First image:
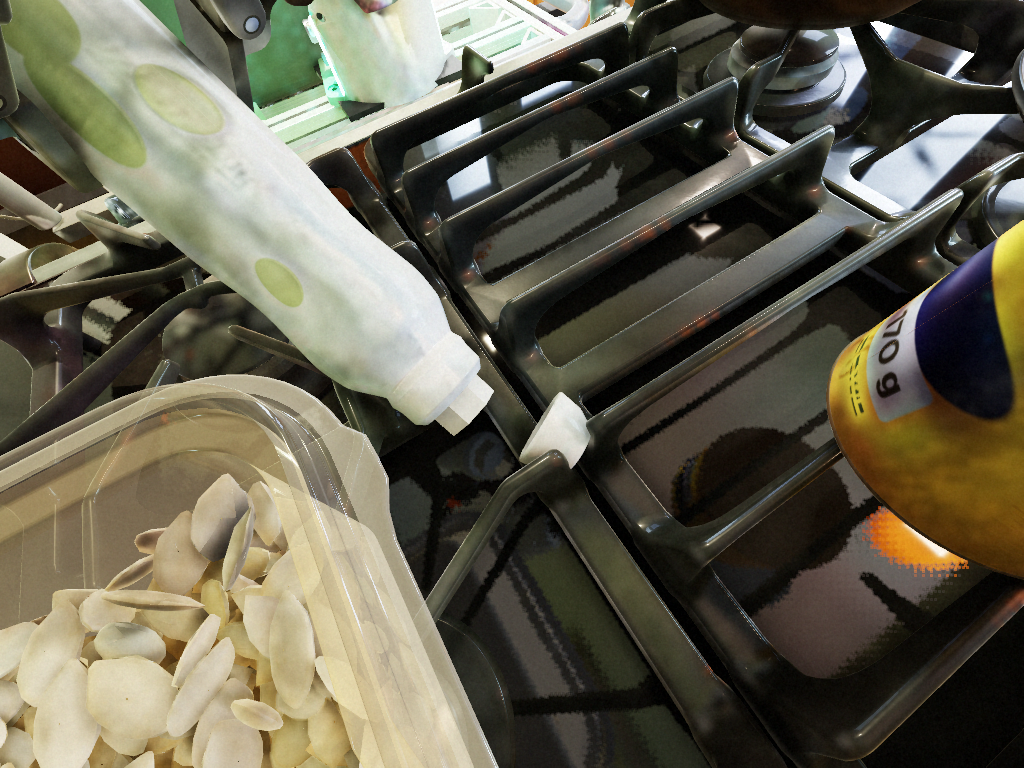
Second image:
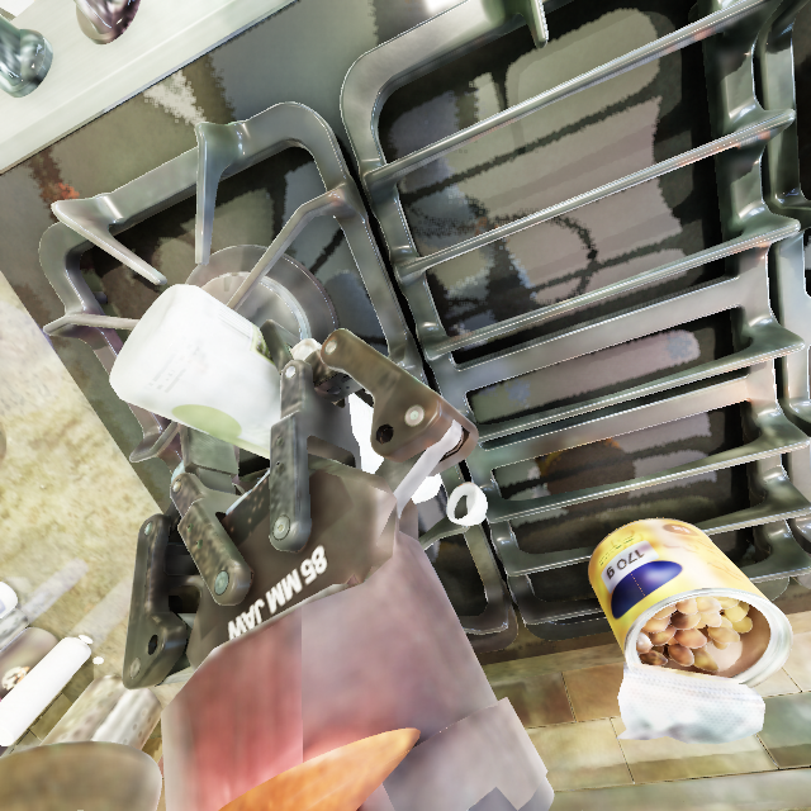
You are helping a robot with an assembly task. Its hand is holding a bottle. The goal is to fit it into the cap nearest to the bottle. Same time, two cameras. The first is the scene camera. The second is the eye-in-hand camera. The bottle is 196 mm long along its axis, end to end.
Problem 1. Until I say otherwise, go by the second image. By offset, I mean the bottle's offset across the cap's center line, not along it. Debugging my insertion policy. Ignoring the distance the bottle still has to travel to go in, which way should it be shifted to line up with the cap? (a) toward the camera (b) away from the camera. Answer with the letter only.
a
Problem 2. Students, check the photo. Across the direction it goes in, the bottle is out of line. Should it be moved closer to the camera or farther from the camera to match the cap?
Closer
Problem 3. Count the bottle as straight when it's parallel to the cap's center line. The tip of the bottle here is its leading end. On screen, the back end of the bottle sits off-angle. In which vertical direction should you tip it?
Up
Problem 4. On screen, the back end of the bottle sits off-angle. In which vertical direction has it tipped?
Down
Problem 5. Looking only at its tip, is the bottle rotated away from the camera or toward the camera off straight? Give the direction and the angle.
Away from the camera, 19°
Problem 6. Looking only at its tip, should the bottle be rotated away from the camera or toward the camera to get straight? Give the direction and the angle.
Toward the camera, 19°
